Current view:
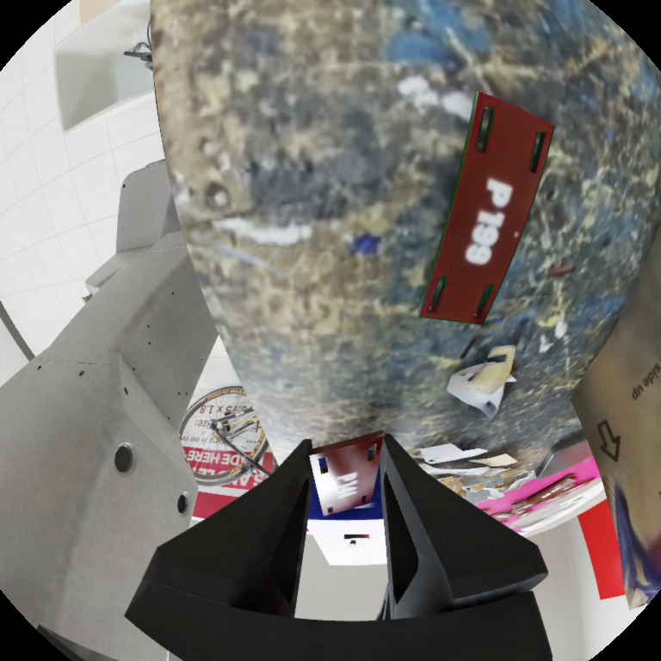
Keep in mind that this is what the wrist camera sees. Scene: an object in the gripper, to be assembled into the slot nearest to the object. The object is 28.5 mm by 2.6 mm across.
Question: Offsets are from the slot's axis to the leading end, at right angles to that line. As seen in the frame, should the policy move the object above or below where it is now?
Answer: Above

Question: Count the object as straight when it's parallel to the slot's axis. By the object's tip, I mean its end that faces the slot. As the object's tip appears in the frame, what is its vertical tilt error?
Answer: Tip tilted down

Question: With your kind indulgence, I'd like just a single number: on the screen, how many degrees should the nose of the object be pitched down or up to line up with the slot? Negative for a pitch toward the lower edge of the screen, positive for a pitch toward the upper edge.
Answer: +3°

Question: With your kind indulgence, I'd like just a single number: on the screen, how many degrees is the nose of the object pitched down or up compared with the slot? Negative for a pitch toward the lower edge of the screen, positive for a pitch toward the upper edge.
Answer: -3°

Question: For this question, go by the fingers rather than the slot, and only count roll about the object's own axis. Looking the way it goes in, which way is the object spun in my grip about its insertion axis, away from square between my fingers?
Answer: Counterclockwise

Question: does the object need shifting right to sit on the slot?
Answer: yes

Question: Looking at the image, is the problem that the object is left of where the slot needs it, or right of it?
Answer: It's left of it.

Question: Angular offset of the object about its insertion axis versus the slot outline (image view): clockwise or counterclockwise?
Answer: counterclockwise

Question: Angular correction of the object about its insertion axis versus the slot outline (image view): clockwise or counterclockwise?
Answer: clockwise

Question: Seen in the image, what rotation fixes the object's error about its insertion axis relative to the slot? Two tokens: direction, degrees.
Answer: clockwise 17
